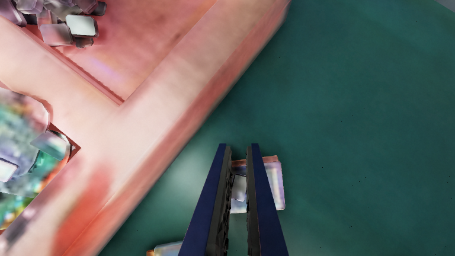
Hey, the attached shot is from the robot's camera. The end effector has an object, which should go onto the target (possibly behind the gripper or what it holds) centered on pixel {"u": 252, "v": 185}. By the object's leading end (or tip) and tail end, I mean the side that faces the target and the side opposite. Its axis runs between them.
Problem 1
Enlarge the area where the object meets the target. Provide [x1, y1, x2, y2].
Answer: [180, 110, 320, 250]
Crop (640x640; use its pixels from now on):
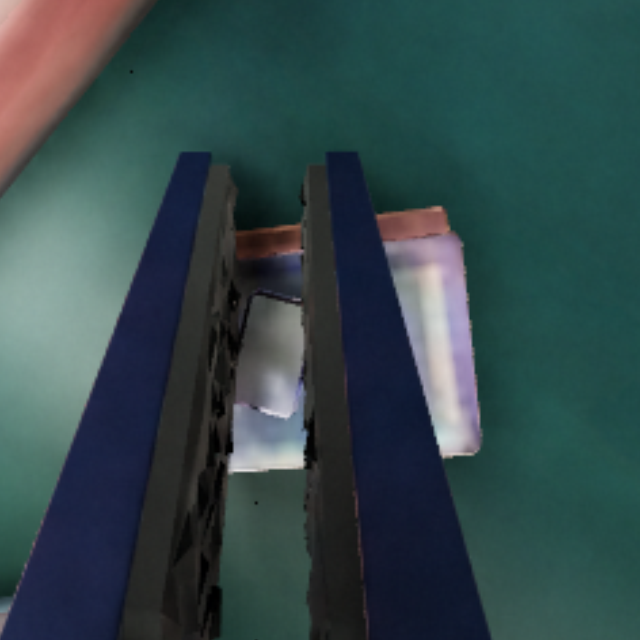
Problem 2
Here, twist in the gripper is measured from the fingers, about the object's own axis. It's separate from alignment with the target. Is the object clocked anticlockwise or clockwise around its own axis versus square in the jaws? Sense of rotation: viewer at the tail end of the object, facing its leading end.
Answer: clockwise
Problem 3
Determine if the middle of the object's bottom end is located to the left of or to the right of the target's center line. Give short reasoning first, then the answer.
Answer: Leading end at [272, 350], target at [329, 342]
Gap along the axis ≈ 3.6 mm
Pushed straight on, it lands at [269, 345]
Its miss has a component of 59.9 px to the left
Scale that way ≈ 7.72 px/mm
Offset = 59.9 / 7.72 = 7.8 mm
Final answer: left
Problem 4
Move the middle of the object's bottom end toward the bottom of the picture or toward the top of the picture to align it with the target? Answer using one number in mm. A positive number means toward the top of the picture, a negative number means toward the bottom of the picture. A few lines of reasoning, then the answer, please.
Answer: Leading end at [272, 350], target at [329, 342]
Gap along the axis ≈ 3.6 mm
Pushed straight on, it lands at [269, 345]
Its miss has a component of 3.0 px toward the bottom of the picture
Scale that way ≈ 8.12 px/mm
Offset = 3.0 / 8.12 = 0.4 mm
Final answer: +0.4
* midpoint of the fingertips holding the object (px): [270, 253]
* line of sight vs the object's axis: 10 degrees
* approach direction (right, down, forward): [-0.03, 0.19, 0.98]
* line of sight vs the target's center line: 13 degrees
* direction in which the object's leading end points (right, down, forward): [0.10, 0.17, 0.98]
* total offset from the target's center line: 7.8 mm
